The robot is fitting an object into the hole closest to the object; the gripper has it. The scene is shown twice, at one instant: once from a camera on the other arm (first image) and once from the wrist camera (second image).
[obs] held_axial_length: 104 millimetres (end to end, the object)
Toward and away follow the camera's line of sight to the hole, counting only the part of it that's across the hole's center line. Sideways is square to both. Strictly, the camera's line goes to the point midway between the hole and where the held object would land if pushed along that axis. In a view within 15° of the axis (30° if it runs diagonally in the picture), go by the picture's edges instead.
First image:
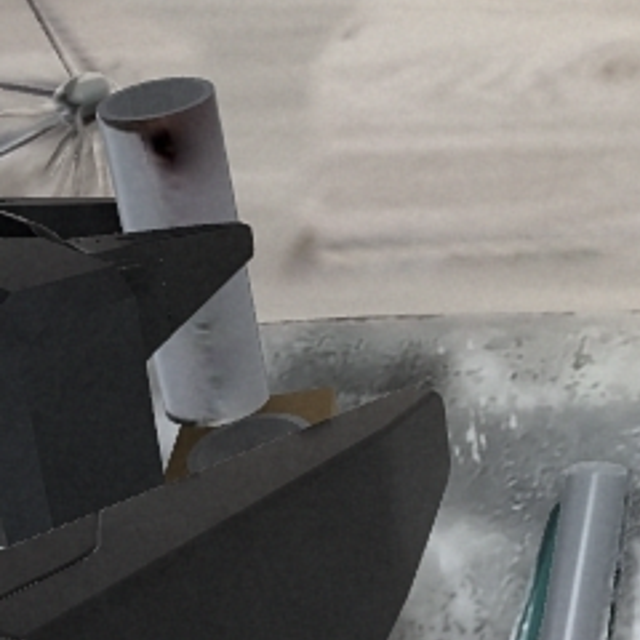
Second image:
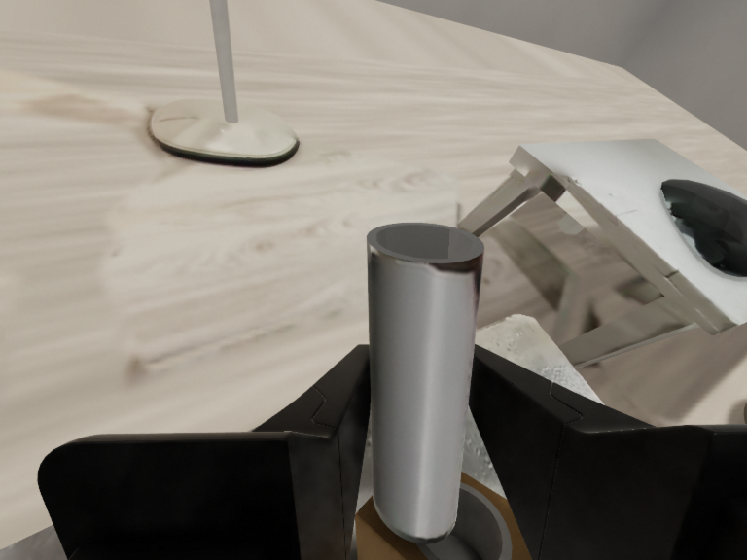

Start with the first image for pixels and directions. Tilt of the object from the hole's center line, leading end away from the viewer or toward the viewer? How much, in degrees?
Away, 0.7°
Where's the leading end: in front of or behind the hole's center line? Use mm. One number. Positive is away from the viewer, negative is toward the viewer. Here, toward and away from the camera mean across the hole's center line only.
+15
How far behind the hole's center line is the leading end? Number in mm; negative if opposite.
+15
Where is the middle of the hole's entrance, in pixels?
[251, 446]
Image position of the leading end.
[218, 402]
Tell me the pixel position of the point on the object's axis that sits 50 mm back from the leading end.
[189, 261]
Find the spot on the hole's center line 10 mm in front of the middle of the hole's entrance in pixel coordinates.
[246, 419]
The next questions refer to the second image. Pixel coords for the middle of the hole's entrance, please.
[456, 523]
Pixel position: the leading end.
[412, 501]
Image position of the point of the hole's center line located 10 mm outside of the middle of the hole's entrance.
[457, 505]
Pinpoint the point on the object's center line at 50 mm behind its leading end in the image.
[416, 393]
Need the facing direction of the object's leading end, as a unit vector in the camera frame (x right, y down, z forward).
[0.02, 0.94, 0.33]
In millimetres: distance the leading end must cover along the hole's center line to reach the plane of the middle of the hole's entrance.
10 mm
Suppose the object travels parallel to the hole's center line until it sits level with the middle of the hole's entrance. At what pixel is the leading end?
[412, 519]
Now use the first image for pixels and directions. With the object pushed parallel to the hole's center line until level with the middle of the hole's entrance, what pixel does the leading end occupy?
[223, 428]
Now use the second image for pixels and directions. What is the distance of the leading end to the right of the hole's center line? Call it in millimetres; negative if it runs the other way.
-17
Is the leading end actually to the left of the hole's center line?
Yes
